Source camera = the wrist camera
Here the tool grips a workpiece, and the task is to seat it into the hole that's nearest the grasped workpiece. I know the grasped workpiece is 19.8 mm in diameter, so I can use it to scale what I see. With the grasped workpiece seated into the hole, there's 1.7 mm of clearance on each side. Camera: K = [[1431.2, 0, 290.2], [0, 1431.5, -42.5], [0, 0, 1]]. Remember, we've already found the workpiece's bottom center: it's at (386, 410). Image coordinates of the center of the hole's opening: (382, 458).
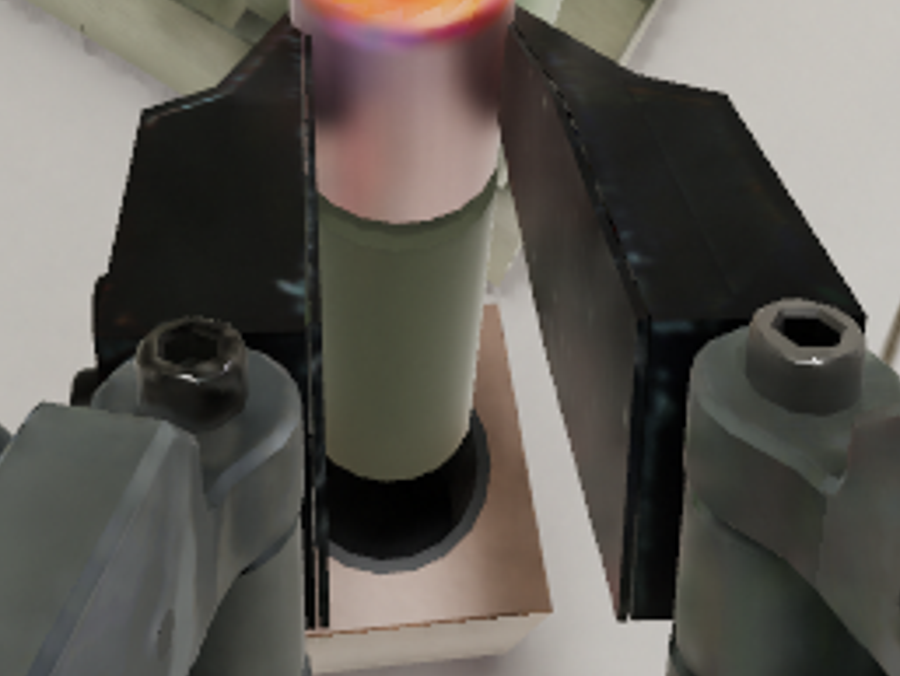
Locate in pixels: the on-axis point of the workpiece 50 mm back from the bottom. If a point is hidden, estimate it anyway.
(396, 144)

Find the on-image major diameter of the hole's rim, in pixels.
198 px

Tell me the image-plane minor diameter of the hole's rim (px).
187 px

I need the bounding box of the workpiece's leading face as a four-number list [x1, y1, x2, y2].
[307, 340, 466, 485]

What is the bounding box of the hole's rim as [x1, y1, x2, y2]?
[288, 364, 477, 559]

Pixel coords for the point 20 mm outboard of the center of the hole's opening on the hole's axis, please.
(392, 419)

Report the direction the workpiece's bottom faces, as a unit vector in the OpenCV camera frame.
[0.03, 0.73, 0.69]

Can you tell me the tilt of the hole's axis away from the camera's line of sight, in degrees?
13 degrees

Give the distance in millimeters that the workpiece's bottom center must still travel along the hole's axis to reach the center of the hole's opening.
Unclear when looking along the axis: about 0 to 13 mm. A look from the side would help.

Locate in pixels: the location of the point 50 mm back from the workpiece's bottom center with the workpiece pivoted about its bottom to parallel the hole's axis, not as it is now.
(416, 271)

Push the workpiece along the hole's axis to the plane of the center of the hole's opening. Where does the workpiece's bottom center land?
(383, 426)

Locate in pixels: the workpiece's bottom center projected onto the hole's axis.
(386, 443)

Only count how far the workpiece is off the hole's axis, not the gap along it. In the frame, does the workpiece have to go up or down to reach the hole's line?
It has to go down in the frame.

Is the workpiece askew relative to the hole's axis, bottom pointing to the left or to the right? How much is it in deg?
right, 1 degree

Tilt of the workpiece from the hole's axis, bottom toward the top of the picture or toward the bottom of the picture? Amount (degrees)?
down, 15 degrees

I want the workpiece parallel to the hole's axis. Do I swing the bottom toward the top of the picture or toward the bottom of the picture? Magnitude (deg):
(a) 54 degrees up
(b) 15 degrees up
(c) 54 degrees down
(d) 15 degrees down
b
